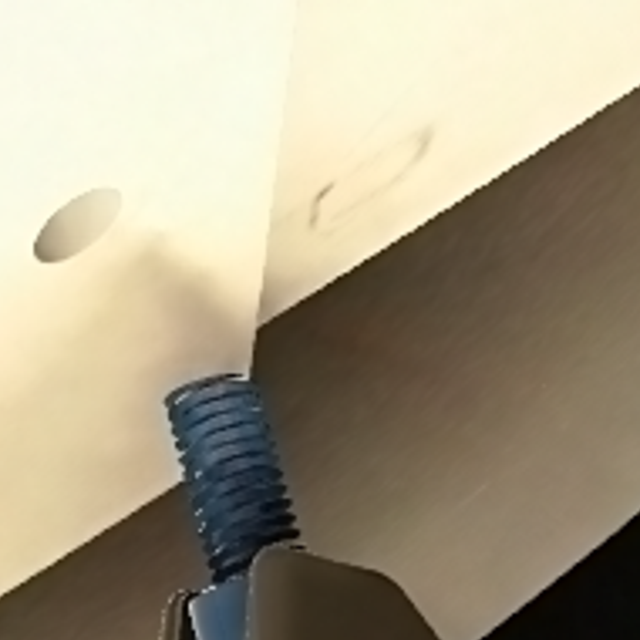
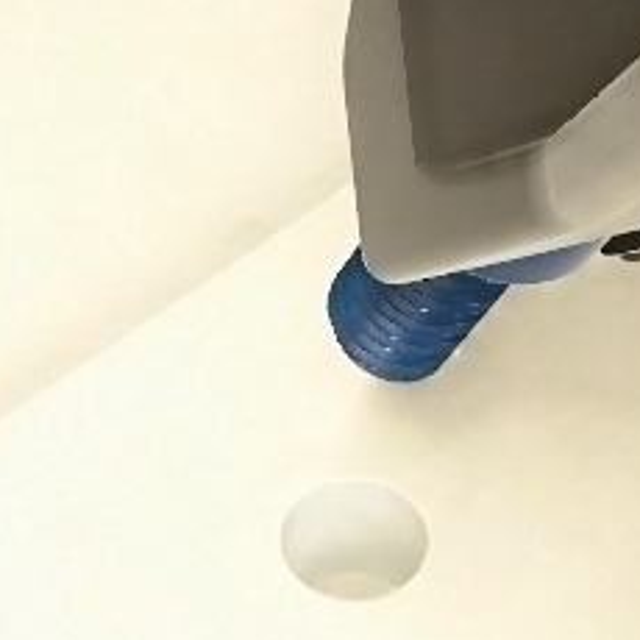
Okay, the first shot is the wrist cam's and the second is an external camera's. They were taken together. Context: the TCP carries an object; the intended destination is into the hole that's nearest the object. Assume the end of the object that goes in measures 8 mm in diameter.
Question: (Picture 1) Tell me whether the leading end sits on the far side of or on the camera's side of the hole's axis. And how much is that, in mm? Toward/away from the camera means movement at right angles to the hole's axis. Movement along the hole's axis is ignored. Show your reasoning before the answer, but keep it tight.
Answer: Picture 1: leading end at (210, 391), hole at (79, 226)
Picture 2: leading end at (388, 320), hole at (353, 537)
Let g be the gap along the axis, d the offset away from picture 1's camera, and s the offset to the right in picture 1
s ≈ 0.1 mm
In picture 1 it looks 17.6 mm out along the axis: 0.89 g + 0.46 d = 17.6
In picture 2 it looks 1.7 mm across the axis (right is positive): 0.49 d - 0.87 s = 1.7
Solving: g = 17.9 mm, d = 3.6 mm
=> Far side, 3.6 mm
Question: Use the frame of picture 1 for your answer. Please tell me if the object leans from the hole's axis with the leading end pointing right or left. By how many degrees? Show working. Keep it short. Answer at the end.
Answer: Leading end at (210, 391)
10 mm back along its center line: (241, 502)
If it were straight, that would be at (281, 481)
The difference has a component of 45.0 px left
At about 12.19 px/mm, that's 45.0 / 12.19 = 3.7 mm
Its back end leans asin(3.7 / 10) = 22° that way, so its leading end points right
=> Right, 22°
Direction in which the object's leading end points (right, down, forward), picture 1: [-0.26, -0.87, 0.42]
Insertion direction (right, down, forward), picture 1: [-0.59, -0.69, 0.41]
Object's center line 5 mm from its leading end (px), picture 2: (418, 282)
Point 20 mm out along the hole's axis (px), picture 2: (358, 341)
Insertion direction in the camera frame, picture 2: [0.05, 0.55, 0.83]
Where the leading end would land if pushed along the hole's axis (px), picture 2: (381, 497)
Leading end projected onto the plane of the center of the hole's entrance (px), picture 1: (91, 241)
